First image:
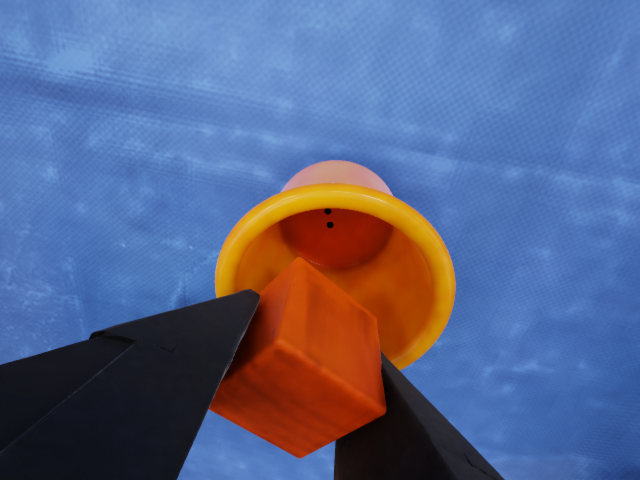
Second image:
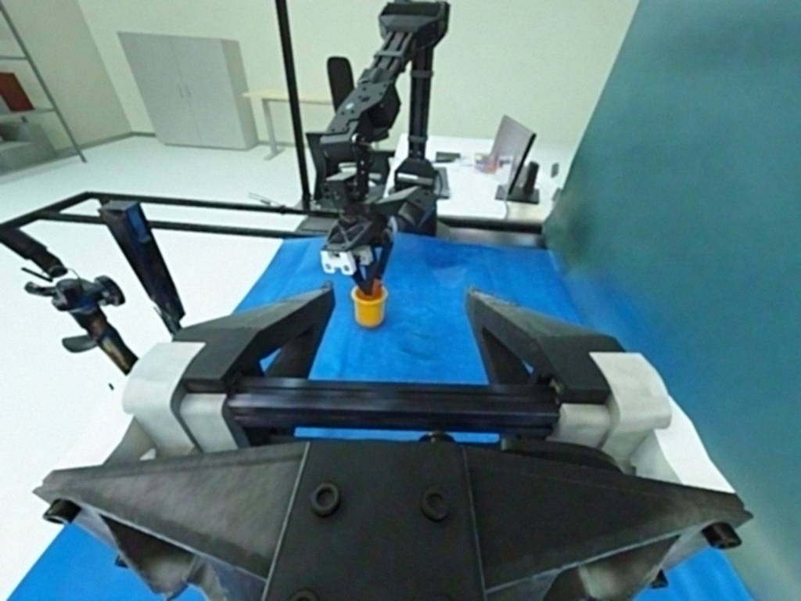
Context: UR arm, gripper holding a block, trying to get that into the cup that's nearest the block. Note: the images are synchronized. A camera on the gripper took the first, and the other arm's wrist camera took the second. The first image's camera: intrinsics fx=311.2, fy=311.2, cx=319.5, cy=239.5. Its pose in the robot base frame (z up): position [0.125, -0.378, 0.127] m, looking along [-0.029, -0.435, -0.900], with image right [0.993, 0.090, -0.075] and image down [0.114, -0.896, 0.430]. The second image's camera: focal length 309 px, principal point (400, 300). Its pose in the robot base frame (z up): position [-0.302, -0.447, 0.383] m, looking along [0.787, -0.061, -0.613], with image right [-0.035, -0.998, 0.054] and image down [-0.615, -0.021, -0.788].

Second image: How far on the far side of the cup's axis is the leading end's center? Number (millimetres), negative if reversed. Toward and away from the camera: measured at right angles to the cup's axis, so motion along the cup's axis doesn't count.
-7
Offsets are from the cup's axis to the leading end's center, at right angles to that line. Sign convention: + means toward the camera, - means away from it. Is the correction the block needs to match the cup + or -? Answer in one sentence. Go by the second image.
The correction is -.
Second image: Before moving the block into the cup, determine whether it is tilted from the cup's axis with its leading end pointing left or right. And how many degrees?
4 deg left
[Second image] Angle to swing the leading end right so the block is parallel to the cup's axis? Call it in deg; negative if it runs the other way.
+4
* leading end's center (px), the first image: (306, 313)
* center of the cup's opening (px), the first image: (333, 303)
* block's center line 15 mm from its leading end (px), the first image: (298, 363)
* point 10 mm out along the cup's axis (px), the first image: (331, 331)
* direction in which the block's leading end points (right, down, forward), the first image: [0.07, -0.49, 0.87]
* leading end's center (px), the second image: (371, 294)
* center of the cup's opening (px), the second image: (369, 292)
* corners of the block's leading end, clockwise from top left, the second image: (360, 294), (370, 288), (381, 294), (372, 300)
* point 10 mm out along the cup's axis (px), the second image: (369, 287)
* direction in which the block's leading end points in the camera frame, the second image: [-0.12, 0.79, 0.60]
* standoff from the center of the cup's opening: 1 mm
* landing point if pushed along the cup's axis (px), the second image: (371, 294)
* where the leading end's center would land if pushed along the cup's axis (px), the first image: (306, 310)
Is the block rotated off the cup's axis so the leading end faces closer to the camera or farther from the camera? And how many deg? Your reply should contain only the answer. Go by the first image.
4 deg closer
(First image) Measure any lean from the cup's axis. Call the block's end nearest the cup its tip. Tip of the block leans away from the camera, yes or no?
No
